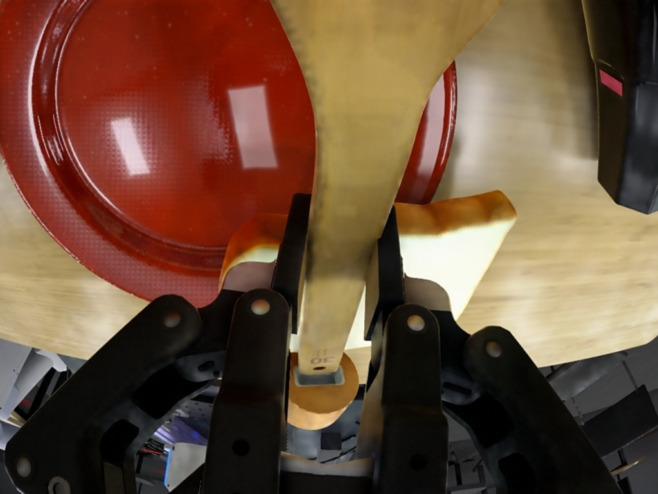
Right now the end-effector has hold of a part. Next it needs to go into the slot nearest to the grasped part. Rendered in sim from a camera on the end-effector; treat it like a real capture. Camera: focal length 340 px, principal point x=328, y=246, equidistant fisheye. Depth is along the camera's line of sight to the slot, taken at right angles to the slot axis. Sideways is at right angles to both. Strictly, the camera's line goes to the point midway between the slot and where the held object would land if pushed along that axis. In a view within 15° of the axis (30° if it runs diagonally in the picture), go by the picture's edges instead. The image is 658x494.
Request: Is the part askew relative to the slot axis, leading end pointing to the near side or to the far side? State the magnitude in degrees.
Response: 15° to the far side
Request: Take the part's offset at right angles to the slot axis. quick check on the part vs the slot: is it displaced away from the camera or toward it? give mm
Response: away from the camera, 2.7 mm
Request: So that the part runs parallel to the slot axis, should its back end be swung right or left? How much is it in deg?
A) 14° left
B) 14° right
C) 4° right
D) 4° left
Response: C
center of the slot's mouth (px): x=319, y=375
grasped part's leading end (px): x=317, y=369
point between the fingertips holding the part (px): x=341, y=221
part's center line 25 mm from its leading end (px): x=319, y=356
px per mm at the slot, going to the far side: 1.3
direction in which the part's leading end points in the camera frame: [-0.08, 0.60, 0.80]
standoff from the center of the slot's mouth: 1.7 mm
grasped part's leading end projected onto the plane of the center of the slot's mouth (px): x=317, y=370
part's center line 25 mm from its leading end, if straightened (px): x=327, y=349
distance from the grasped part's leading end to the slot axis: 3.8 mm
